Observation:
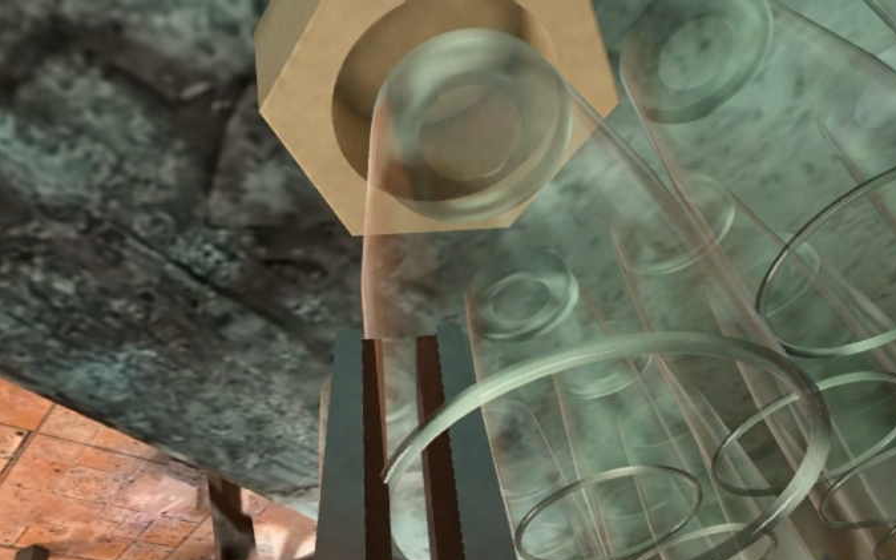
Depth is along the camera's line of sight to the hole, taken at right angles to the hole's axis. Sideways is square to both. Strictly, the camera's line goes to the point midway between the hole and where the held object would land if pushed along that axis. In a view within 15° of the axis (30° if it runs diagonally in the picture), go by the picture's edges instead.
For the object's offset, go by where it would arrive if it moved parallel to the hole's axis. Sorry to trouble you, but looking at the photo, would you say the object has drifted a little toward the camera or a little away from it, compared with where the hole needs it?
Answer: toward
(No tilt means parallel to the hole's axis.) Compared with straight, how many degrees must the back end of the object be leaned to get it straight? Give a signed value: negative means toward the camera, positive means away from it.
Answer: +5°
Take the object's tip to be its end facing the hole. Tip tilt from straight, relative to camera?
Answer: 5° away from the camera.
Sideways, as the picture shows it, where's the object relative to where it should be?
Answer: Too far right
